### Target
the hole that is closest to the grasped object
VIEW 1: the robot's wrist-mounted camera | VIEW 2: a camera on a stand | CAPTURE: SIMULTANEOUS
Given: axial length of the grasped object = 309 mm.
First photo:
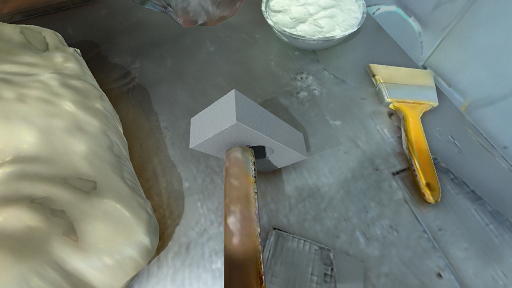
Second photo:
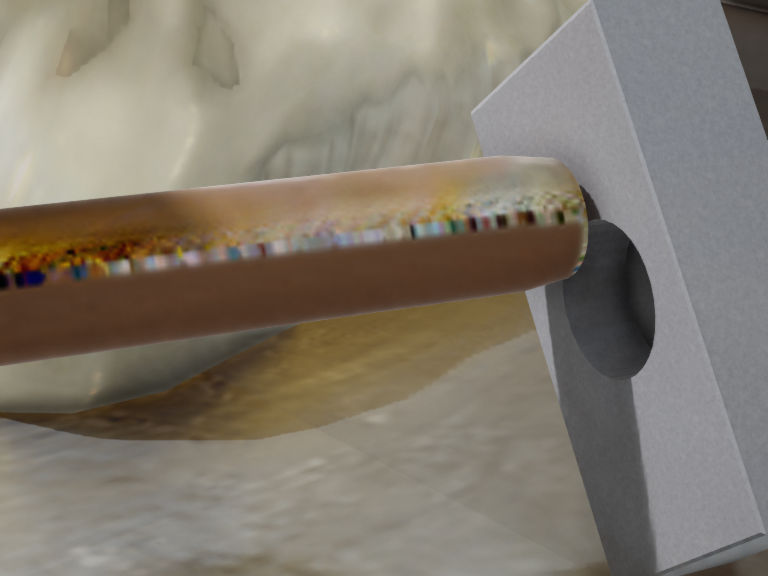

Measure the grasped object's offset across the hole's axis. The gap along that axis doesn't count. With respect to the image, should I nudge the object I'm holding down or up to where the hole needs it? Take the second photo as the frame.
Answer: down
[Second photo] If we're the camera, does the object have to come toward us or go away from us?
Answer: toward us
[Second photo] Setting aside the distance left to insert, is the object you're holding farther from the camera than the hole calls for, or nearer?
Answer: Farther
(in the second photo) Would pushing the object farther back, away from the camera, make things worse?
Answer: Yes
